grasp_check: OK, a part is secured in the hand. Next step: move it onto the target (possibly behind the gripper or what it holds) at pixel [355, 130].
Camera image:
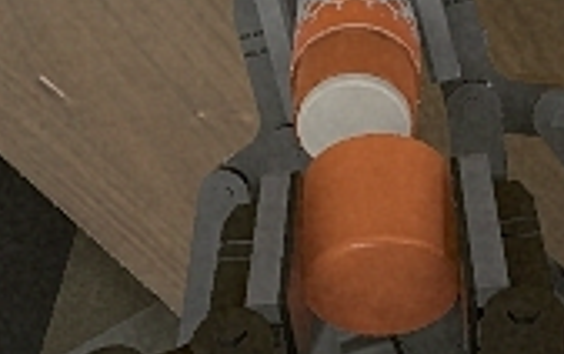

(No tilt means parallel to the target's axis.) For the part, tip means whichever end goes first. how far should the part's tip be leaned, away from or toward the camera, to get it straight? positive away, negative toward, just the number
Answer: +11°
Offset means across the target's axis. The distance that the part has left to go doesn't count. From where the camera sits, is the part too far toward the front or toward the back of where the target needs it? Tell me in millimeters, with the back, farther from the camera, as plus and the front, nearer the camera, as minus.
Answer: -2.2 mm
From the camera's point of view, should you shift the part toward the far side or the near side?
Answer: The far side
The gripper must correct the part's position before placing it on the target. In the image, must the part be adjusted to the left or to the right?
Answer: To the left
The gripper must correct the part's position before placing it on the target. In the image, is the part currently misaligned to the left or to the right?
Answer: To the right
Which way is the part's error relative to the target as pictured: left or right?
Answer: Right
